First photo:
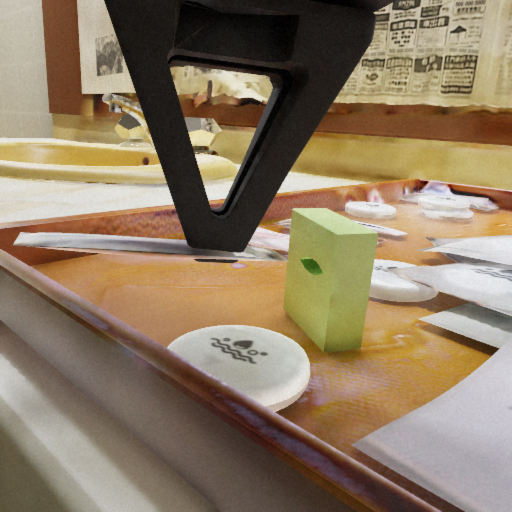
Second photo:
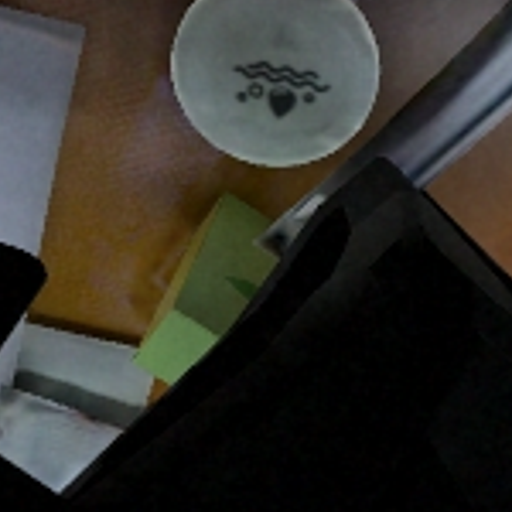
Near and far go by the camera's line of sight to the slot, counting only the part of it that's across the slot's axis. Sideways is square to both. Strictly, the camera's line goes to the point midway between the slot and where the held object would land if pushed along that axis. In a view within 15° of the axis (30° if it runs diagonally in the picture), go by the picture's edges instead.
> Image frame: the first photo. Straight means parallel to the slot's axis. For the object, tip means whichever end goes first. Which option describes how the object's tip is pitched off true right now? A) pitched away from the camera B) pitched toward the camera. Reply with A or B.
B
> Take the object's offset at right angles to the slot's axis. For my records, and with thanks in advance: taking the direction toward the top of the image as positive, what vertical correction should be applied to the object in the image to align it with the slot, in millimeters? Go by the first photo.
-4.3 mm
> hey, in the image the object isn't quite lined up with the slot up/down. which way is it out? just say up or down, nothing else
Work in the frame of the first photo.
up
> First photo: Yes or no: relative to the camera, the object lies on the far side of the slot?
No
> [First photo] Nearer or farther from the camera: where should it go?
farther
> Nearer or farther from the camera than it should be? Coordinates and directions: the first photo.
nearer
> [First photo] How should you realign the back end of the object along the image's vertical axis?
Tilt it down
